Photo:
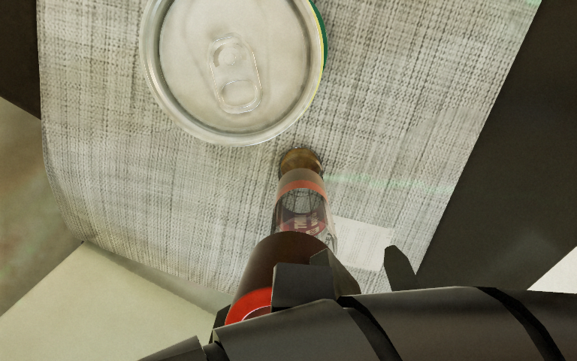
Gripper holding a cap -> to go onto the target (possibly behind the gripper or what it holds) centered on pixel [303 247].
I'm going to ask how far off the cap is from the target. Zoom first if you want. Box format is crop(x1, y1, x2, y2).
crop(240, 170, 390, 320)
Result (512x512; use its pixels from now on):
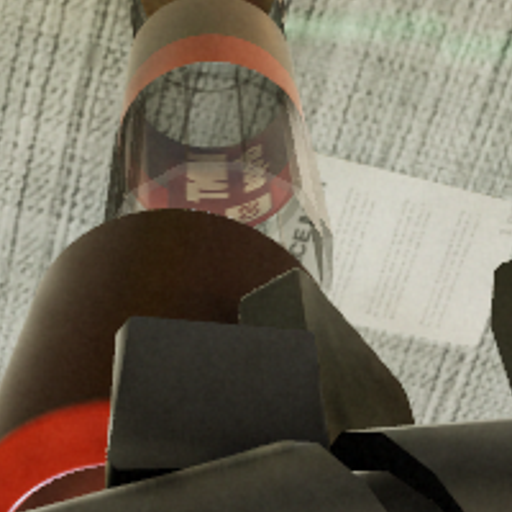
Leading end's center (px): [182, 350]
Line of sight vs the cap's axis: 33 degrees
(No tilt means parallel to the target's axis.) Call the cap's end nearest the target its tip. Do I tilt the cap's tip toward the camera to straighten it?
Yes.
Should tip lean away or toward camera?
toward
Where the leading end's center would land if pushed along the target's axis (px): [183, 258]
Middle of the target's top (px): [217, 264]
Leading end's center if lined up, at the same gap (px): [220, 356]
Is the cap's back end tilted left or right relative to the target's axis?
Left
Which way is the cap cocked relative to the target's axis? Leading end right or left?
Right
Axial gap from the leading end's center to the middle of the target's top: 21 mm
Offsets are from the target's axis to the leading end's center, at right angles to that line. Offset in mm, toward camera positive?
1 mm
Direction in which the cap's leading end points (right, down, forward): [0.12, -0.30, 0.95]
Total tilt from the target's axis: 6 degrees
